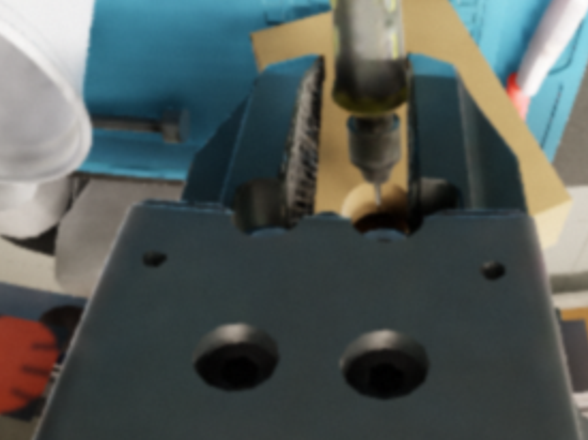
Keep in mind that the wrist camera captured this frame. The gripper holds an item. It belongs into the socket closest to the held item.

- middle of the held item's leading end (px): (378, 204)
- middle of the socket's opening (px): (378, 211)
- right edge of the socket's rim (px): (414, 209)
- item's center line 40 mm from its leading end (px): (367, 34)
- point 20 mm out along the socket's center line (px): (375, 163)
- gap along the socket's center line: 4 mm
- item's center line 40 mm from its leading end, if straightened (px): (372, 90)
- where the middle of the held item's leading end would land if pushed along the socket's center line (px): (379, 212)

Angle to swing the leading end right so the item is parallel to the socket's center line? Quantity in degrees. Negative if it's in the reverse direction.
-1

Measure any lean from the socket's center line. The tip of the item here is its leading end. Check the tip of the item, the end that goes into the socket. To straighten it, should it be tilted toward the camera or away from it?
Away from it

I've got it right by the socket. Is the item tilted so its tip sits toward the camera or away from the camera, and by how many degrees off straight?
Tip toward the camera, 22°
